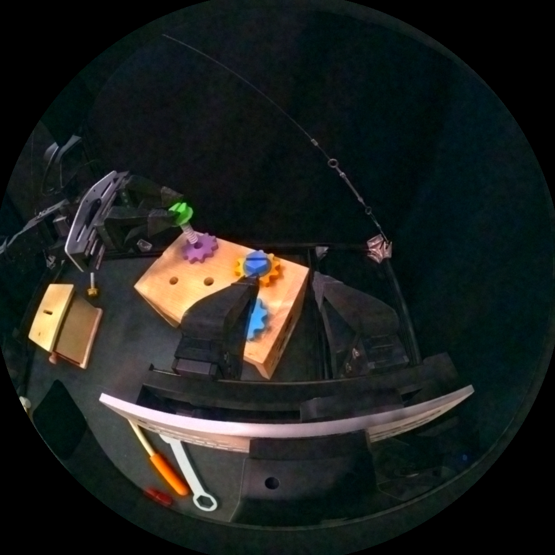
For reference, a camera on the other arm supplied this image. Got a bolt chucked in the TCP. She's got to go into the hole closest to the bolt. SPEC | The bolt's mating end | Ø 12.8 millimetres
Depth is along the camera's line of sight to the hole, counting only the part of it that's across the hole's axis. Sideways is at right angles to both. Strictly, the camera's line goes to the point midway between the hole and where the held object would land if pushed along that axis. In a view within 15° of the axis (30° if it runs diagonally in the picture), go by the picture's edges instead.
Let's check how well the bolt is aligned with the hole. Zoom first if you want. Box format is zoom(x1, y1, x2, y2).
zoom(140, 190, 240, 290)
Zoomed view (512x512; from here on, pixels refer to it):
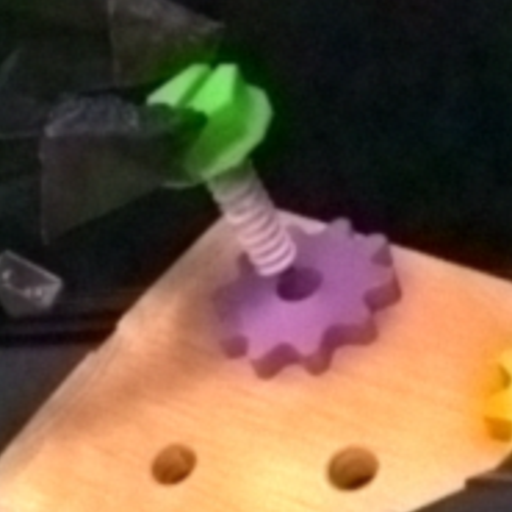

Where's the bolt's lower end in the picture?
(276, 264)

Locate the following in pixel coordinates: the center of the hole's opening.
(299, 283)

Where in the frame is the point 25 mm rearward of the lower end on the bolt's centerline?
(240, 199)

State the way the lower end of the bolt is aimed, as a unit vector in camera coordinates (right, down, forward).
[0.07, 0.51, 0.86]

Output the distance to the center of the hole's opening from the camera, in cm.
27.9 cm

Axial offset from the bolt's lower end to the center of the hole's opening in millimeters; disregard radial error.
5 mm

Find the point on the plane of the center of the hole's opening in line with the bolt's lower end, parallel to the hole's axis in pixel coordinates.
(282, 277)

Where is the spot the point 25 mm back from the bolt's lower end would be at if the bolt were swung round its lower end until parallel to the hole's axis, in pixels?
(248, 192)

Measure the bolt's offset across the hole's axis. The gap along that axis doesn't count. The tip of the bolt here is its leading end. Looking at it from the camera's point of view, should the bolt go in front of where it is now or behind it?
front

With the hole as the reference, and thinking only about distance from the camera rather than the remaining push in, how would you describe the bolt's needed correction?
Closer to the camera

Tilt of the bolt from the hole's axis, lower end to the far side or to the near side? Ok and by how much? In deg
3° to the far side

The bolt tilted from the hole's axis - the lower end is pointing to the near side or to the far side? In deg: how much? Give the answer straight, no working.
3° to the far side

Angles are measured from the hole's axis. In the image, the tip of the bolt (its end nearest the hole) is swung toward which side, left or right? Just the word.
right

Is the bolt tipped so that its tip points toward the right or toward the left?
Its tip points toward the right.

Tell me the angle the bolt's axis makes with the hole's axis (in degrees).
7
